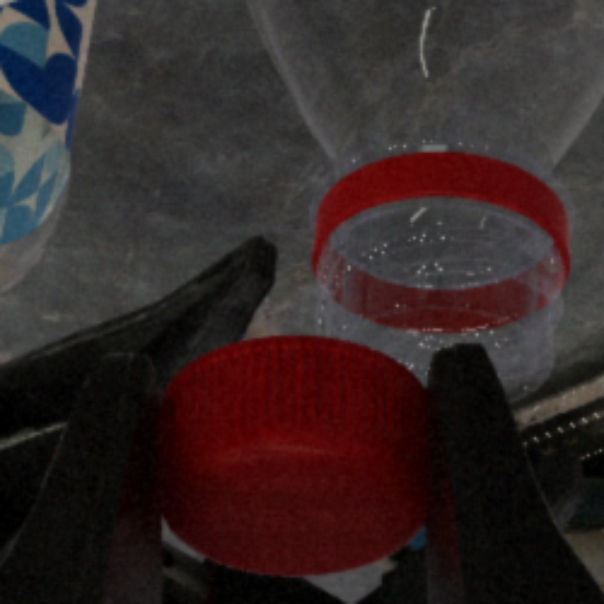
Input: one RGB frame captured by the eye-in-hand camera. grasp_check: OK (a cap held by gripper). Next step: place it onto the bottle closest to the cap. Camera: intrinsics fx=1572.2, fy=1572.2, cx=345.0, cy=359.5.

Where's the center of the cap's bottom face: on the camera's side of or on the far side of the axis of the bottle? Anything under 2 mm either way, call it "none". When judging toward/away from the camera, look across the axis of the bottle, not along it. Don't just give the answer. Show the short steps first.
Leading end at (296, 415), bottle at (437, 362)
Gap along the axis ≈ 5.6 mm
Pushed straight on, it lands at (299, 368)
Its miss has a component of 13.2 px away from the camera
Scale that way ≈ 4.62 px/mm
Offset = 13.2 / 4.62 = 2.9 mm
So: far side

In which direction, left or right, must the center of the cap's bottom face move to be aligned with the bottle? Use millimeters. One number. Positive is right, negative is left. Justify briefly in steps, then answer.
Leading end at (296, 415), bottle at (437, 362)
Gap along the axis ≈ 5.6 mm
Pushed straight on, it lands at (299, 368)
Its miss has a component of 137.4 px left
Scale that way ≈ 9.4 px/mm
Offset = 137.4 / 9.4 = 14.6 mm
So: 14.6

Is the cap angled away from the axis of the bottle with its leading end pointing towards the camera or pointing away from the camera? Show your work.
If it were straight, the cap would be seen about 63° from end-on
It's seen about 56° from end-on
Its tail end leans 63 - 56 = 7° towards the camera, so its leading end points away from the camera
So: away

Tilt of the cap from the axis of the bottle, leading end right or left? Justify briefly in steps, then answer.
Leading end at (296, 415)
10 mm back along its center line: (295, 496)
If it were straight, that would be at (289, 501)
The difference has a component of 5.6 px right
At about 9.79 px/mm, that's 5.6 / 9.79 = 0.6 mm
Its tail end leans asin(0.6 / 10) = 3° that way, so its leading end points left
So: left

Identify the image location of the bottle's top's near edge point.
(445, 301)

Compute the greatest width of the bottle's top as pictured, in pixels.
227 px

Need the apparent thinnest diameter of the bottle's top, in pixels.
112 px

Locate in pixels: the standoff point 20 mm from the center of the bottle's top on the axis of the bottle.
(433, 537)

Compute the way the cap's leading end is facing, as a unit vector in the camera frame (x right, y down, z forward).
[-0.01, -0.81, 0.58]

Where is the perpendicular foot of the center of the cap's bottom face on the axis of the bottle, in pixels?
(436, 409)
